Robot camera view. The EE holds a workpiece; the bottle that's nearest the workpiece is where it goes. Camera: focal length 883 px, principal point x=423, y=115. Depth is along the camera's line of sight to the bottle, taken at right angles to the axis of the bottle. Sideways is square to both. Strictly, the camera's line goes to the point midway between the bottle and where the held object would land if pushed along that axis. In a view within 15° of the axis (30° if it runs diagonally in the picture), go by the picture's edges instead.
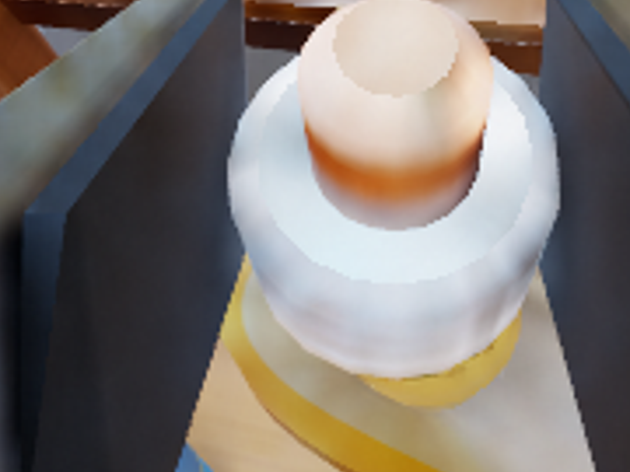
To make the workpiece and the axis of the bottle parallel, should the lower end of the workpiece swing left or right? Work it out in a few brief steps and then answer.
Lower end at x=395, y=235
30 mm back along its center line: x=395, y=88
If it were straight, that would be at x=328, y=96
The difference has a component of 63.5 px right
At about 12.45 px/mm, that's 63.5 / 12.45 = 5.1 mm
Its back end leans asin(5.1 / 30) = 10° that way, so its lower end points left
Answer: right
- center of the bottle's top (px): x=413, y=277
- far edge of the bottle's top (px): x=373, y=196
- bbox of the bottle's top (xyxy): [315, 186, 514, 380]
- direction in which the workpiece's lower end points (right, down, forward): [-0.03, 0.51, 0.86]
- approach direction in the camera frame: [0.15, 0.49, 0.86]
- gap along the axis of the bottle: 14.6 mm
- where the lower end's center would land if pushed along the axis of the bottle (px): x=417, y=279
